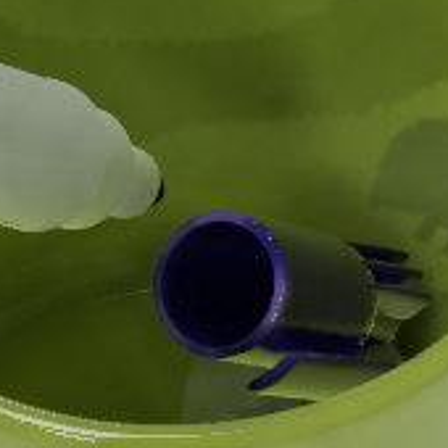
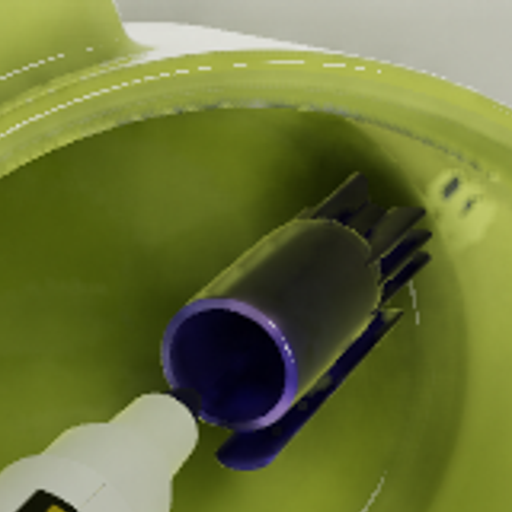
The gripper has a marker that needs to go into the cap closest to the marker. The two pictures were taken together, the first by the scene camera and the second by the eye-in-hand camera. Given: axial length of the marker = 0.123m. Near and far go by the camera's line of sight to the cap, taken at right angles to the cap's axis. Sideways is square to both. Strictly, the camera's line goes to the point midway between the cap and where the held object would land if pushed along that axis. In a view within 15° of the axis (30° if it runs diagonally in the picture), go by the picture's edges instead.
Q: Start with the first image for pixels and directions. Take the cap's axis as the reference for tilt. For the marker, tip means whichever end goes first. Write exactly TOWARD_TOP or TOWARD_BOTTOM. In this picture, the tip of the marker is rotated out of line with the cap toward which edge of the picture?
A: TOWARD_BOTTOM
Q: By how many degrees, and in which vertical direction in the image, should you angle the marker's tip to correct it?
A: 2° up
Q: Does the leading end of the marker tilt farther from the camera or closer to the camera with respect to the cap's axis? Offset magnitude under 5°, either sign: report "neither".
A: neither
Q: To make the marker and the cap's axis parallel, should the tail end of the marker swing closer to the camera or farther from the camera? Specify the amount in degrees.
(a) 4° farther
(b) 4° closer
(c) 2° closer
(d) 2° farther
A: d
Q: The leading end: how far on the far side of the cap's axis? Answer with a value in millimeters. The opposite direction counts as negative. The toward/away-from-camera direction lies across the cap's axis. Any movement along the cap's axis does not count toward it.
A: -0.3
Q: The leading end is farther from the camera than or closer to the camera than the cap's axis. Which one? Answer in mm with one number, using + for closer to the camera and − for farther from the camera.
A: 0.3
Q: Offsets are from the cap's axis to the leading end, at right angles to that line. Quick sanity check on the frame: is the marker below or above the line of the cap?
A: Above
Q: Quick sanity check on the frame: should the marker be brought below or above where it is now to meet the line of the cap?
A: Below
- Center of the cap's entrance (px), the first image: (217, 283)
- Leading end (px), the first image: (157, 192)
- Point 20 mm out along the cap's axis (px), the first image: (131, 267)
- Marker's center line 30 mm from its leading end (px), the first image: (31, 152)
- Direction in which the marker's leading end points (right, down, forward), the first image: [0.40, 0.14, 0.91]
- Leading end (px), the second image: (193, 394)
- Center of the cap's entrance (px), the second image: (227, 366)
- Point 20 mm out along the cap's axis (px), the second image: (138, 449)
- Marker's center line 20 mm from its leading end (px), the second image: (104, 487)
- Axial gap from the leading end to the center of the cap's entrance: 18.0 mm
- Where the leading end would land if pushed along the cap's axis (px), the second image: (272, 319)
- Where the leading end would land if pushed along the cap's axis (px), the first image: (235, 209)
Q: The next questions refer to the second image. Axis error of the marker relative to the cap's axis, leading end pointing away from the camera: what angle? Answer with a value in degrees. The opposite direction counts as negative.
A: 2
